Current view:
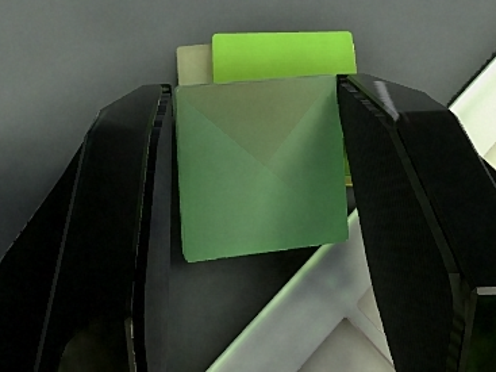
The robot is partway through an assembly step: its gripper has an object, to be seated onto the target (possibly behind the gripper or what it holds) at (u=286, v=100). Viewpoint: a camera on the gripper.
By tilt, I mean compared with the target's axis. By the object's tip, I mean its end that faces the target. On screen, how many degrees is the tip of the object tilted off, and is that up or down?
21.4°, up
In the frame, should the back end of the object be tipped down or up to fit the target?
up
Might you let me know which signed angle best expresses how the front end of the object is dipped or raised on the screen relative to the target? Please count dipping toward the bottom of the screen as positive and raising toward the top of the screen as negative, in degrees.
-21.4°
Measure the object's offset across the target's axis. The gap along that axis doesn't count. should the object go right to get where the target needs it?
yes
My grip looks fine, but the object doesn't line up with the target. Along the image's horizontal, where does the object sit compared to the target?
To the left of it.
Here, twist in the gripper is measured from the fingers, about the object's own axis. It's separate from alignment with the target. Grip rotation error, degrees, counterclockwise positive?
+2.8°
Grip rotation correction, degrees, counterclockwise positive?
-2.8°
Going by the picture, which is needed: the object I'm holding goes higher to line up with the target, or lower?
higher
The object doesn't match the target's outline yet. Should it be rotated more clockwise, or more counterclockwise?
It should be rotated more clockwise.
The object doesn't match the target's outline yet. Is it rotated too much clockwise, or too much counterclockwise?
It's rotated too much counterclockwise.
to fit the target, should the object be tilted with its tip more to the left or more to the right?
right
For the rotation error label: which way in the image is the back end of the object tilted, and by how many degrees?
Right, 11.1°
